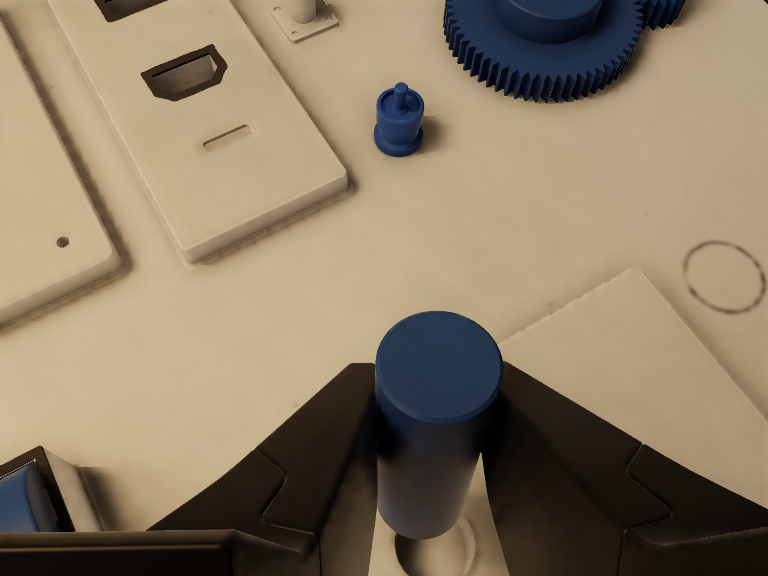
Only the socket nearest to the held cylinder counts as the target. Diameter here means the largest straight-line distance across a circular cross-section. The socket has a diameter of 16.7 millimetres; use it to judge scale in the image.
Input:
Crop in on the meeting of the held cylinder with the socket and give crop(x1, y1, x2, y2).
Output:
crop(260, 236, 600, 576)
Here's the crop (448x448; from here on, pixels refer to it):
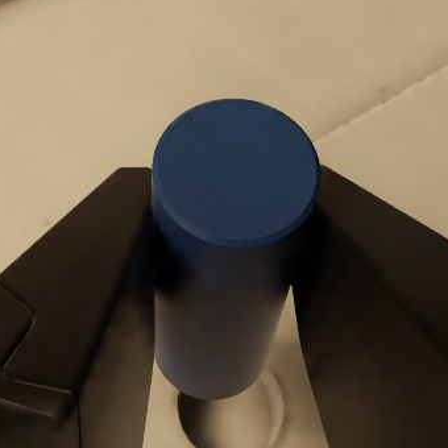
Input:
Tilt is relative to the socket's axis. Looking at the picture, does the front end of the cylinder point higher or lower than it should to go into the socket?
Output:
lower
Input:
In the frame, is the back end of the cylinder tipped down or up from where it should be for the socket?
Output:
up
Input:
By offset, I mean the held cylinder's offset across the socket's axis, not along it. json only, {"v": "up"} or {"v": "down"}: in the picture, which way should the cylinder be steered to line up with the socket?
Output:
{"v": "down"}
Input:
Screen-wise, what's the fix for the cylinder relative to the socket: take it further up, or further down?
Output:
Take it further down on the screen.
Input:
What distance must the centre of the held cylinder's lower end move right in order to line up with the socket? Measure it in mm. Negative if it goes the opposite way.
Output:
5.0
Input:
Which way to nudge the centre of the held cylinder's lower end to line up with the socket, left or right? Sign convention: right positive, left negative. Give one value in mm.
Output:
5.0
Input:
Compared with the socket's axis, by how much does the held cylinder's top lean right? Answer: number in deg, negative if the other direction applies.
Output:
-1
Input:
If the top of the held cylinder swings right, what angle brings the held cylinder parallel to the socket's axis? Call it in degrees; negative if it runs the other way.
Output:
1
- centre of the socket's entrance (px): (230, 405)
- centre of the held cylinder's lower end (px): (210, 341)
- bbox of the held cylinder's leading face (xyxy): [151, 285, 269, 401]
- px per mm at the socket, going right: 6.2
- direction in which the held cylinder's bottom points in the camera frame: [-0.01, 0.57, 0.82]
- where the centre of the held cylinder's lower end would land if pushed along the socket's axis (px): (199, 372)
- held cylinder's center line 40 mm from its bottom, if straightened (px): (236, 267)
